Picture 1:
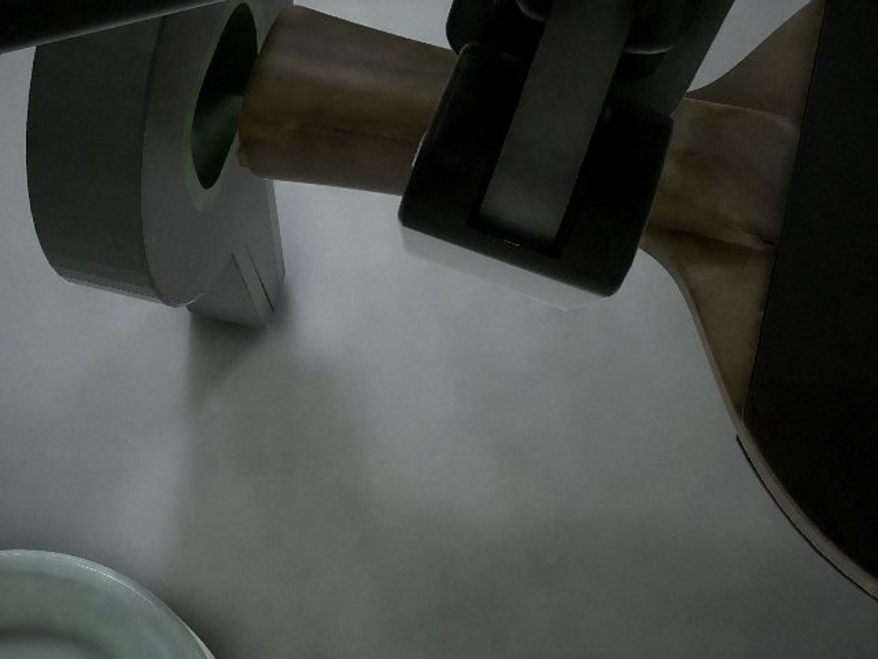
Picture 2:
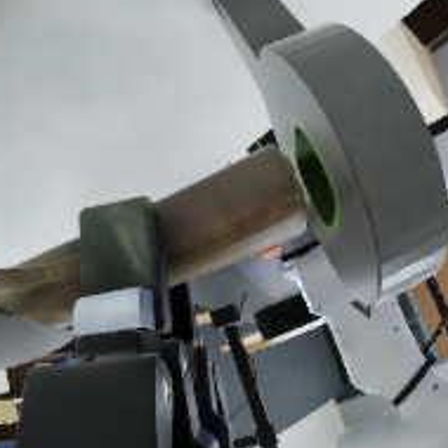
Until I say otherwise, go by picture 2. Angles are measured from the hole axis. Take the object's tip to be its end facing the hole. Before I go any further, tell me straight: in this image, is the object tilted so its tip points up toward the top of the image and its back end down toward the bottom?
Yes
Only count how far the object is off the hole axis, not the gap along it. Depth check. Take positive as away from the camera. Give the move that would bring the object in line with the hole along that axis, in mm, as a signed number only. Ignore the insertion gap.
-5.3
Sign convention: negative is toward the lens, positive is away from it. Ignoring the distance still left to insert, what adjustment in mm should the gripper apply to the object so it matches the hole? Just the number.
-5.3
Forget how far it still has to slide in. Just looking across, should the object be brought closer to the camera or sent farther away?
closer
